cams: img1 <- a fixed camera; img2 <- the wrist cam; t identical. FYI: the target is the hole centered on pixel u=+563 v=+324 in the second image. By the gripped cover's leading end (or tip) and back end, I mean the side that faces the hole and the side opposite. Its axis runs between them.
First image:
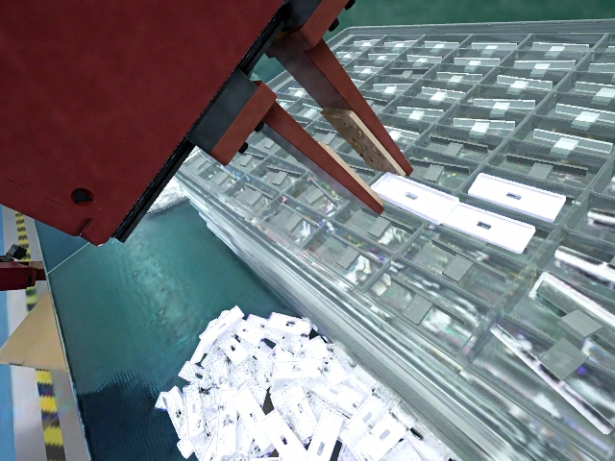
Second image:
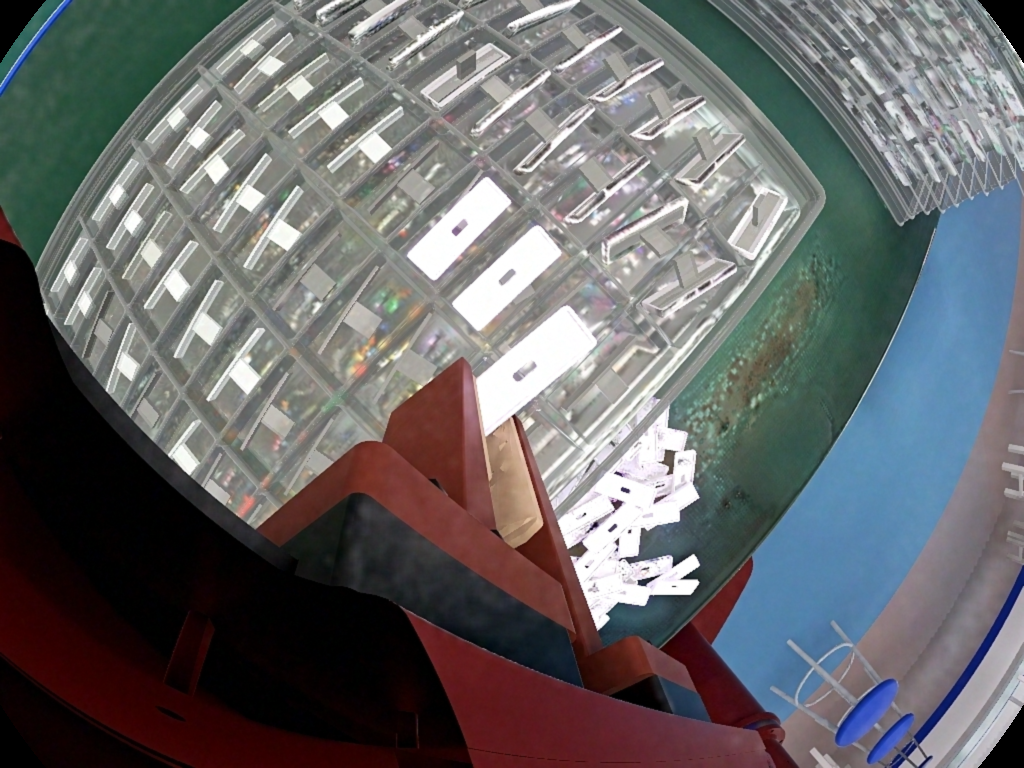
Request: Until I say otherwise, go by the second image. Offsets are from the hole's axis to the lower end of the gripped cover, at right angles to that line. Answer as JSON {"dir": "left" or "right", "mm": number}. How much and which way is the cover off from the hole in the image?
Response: {"dir": "left", "mm": 14.8}

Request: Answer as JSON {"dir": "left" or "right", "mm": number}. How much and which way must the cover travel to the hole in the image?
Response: {"dir": "right", "mm": 14.8}

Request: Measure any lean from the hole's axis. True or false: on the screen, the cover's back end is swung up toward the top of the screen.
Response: False

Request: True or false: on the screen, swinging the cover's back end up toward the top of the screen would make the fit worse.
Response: False

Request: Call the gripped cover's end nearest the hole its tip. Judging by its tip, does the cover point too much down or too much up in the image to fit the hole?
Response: up

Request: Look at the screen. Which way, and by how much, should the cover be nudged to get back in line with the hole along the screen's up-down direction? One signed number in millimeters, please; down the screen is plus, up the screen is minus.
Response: -13.3 mm

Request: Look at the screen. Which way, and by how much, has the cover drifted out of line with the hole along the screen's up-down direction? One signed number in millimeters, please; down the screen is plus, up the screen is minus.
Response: +13.3 mm

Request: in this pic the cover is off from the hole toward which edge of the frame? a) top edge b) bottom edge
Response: b

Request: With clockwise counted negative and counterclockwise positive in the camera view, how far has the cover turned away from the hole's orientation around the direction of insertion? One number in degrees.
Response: -5°

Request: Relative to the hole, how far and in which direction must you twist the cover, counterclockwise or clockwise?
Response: Twist it 5° counterclockwise.
